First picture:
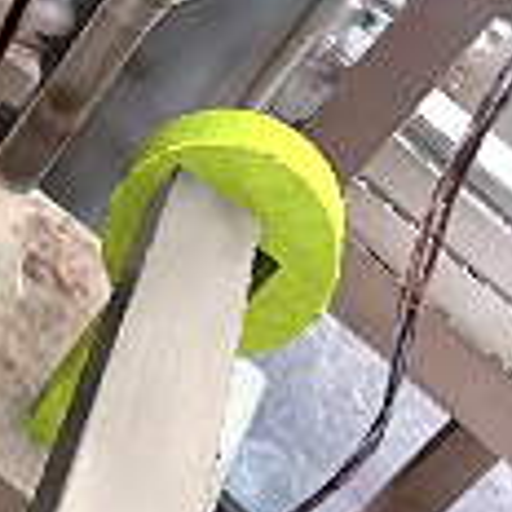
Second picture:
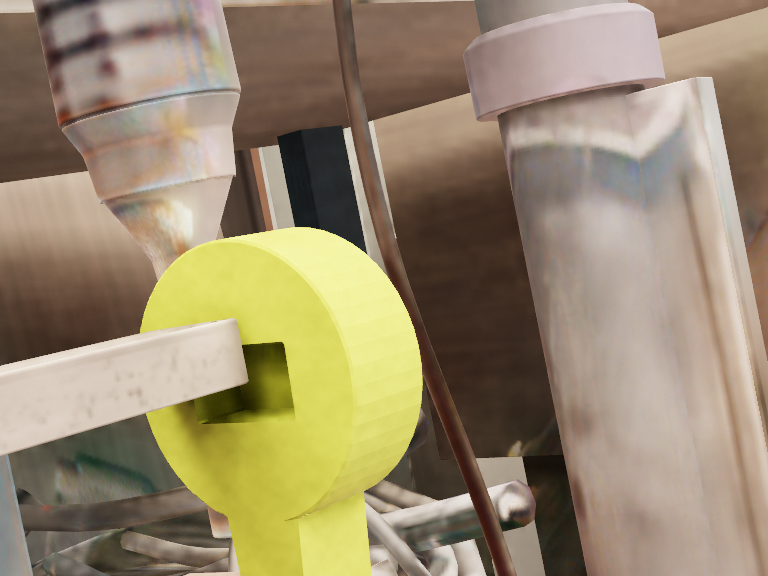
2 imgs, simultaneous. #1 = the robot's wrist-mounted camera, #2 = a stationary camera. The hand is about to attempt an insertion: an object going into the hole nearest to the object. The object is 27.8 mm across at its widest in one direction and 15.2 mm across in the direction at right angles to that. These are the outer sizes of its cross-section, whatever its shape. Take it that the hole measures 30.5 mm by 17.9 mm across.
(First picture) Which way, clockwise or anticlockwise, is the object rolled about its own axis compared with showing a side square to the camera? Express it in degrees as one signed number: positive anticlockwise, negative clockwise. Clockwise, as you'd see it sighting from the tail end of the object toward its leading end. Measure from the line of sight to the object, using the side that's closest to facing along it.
-22
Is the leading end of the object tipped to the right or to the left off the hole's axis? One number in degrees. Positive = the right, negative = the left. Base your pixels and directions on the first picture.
-1
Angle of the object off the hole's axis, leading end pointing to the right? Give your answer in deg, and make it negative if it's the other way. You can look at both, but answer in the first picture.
-1
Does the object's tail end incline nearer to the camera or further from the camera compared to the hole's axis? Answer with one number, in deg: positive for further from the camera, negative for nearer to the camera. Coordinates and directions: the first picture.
0
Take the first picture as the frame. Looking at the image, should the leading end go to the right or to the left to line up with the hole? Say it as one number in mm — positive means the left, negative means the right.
-7.2
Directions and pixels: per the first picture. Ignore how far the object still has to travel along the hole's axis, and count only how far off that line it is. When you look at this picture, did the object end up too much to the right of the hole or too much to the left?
left
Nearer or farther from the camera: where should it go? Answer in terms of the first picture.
farther
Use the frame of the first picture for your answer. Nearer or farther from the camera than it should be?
nearer
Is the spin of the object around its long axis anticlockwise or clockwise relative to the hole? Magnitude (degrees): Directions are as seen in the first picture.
anticlockwise, 3°
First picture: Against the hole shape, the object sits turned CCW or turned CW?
CCW
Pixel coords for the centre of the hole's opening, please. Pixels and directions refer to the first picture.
(218, 253)
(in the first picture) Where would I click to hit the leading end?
(203, 212)
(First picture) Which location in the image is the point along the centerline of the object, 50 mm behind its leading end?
(178, 303)
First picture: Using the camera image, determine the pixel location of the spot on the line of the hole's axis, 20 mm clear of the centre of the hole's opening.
(209, 287)
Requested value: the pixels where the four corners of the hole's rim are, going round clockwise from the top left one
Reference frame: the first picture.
(196, 197), (282, 265), (240, 307), (156, 241)
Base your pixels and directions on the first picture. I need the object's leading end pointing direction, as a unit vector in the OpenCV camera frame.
[0.14, -0.37, 0.92]
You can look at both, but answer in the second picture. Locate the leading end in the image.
(198, 356)
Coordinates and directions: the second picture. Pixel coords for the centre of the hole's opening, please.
(239, 384)
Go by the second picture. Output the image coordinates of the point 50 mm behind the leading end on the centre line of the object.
(33, 399)
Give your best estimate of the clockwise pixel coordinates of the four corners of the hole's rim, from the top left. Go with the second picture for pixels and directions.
(185, 349), (283, 341), (296, 420), (197, 424)
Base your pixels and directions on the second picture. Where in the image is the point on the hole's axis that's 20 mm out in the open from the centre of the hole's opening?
(178, 401)
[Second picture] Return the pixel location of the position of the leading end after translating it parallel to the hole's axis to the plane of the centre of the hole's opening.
(199, 356)
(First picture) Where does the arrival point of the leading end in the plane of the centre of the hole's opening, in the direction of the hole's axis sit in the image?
(203, 211)
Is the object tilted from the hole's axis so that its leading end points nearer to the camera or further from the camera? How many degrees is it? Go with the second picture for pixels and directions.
further, 1°
